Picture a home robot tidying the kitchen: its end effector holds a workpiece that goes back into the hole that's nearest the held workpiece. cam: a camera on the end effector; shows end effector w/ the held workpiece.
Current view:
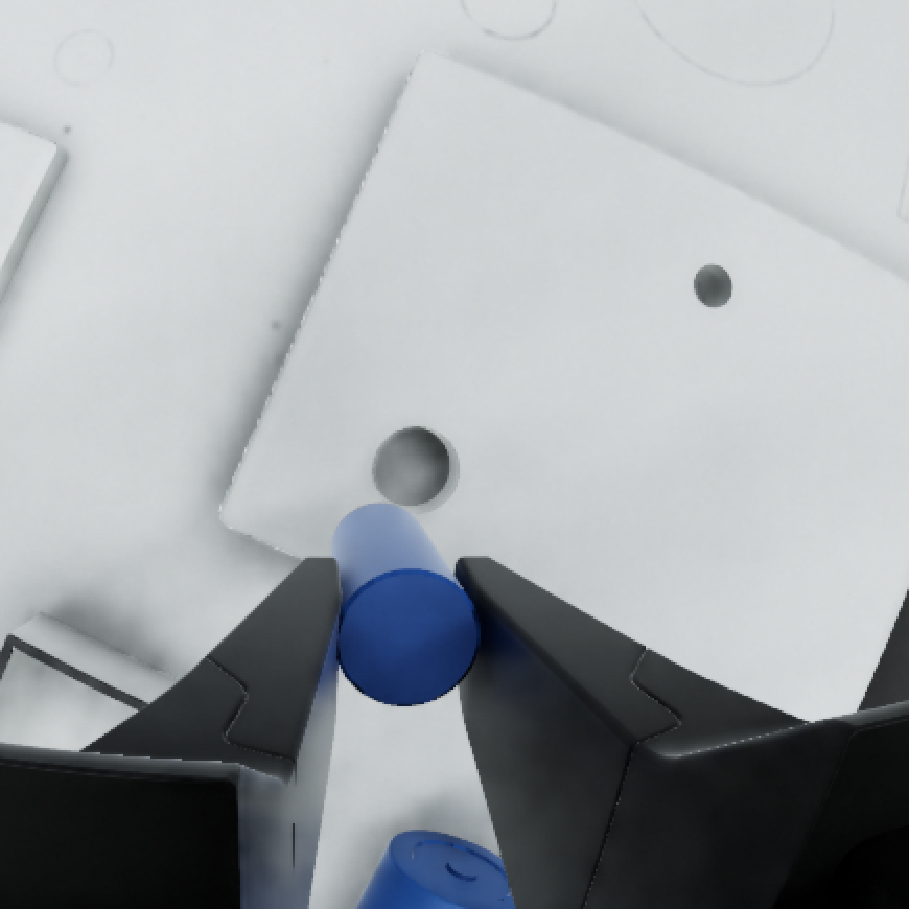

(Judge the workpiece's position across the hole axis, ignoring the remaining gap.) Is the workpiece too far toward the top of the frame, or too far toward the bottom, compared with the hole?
Too far toward the bottom

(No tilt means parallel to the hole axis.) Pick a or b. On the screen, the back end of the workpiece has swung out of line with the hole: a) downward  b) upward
a

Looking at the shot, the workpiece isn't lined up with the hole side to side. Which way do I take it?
Right

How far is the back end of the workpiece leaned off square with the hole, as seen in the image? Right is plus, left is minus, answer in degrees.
1.6°

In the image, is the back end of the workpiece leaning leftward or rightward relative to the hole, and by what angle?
Rightward, 1.6°

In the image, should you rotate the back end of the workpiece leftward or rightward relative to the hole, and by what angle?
Leftward, 1.6°
